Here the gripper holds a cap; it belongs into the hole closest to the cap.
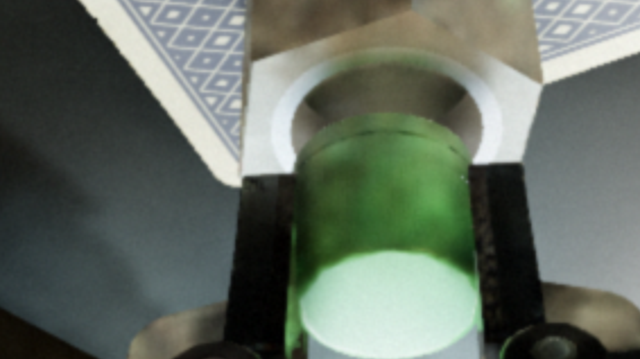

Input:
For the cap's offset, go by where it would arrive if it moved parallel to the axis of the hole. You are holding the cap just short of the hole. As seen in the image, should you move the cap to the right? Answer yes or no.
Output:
Yes
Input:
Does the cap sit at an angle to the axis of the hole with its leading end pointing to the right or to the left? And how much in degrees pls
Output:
0°
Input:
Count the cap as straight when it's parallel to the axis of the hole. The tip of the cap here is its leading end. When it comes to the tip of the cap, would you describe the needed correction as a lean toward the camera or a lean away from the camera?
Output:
Away
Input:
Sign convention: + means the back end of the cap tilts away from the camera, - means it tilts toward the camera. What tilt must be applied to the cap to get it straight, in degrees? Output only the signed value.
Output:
-2
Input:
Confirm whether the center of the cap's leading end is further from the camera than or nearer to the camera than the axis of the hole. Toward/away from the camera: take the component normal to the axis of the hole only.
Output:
further
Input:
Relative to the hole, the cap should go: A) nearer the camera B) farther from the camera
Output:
A
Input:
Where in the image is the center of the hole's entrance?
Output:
(386,133)
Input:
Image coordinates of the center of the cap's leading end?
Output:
(383,175)
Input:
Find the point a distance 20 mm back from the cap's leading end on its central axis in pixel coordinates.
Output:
(388,291)
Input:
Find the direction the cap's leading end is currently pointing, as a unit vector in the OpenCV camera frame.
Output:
[-0.02, -0.76, 0.65]
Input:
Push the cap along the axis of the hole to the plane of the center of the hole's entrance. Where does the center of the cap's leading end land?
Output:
(382,146)
